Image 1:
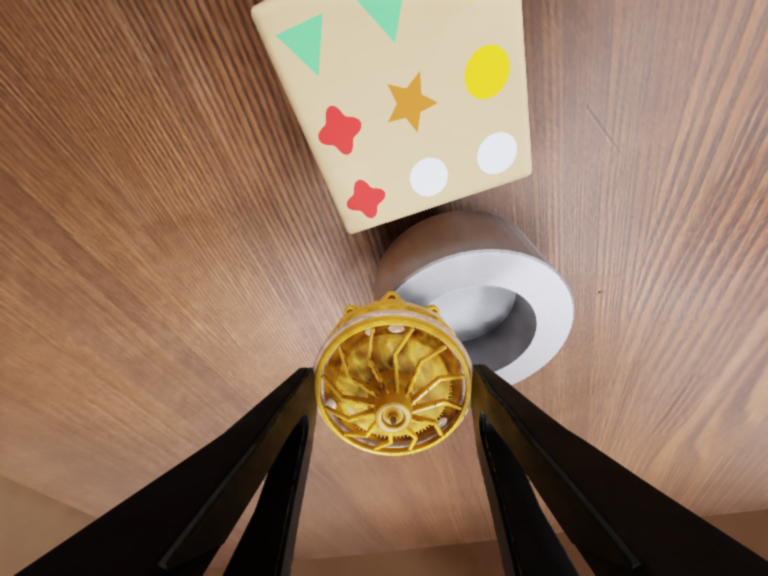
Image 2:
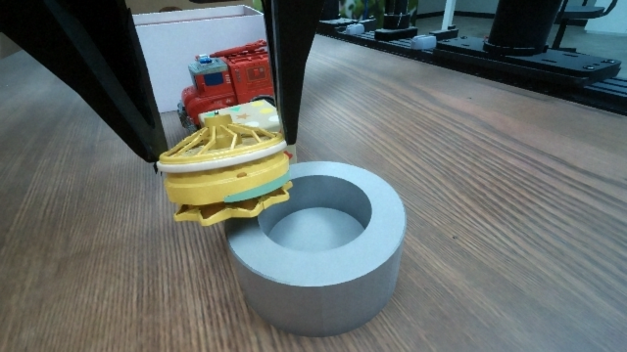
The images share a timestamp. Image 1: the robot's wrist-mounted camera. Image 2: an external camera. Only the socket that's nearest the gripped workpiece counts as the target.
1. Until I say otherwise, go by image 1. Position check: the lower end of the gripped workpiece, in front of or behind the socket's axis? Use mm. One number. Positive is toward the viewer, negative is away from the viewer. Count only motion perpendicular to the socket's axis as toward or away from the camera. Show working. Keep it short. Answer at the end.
Image 1: leading end at [391, 353], socket at [471, 337]
Image 2: leading end at [236, 200], socket at [314, 207]
Let g be the gap along the axis, d the offset away from image 1's camera, and s the offset to the right in image 1
s ≈ -32.1 mm
In image 1 it looks -2.5 mm out along the axis: 0.73 g + 0.67 d + 0.11 s = -2.5
In image 2 it looks 5.5 mm out along the axis: 0.76 g - 0.61 d + 0.24 s = 5.5
Solving: g = 9.9 mm, d = -9.3 mm
=> 9.3

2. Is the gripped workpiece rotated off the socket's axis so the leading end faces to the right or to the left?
left

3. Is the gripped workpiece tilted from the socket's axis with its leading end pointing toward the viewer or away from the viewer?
away

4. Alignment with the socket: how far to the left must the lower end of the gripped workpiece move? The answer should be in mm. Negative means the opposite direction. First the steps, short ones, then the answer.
Leading end at [391, 353], socket at [471, 337]
Gap along the axis ≈ 10.0 mm
Pushed straight in, it lands at [390, 335]
Its miss has a component of 78.6 px to the left
Scale that way ≈ 2.45 px/mm
Offset = 78.6 / 2.45 = 32.1 mm
=> -32.1
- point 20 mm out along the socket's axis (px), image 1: [485, 376]
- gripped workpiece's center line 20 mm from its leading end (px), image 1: [392, 383]
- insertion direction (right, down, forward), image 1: [-0.01, -0.58, 0.82]
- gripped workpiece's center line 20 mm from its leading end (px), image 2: [226, 155]
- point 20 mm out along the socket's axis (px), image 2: [311, 171]
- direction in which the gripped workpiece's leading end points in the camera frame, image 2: [0.14, 0.95, 0.28]
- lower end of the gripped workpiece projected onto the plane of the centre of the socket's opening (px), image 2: [241, 217]

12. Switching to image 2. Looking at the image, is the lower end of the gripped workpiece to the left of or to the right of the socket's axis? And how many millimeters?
33.3 mm left
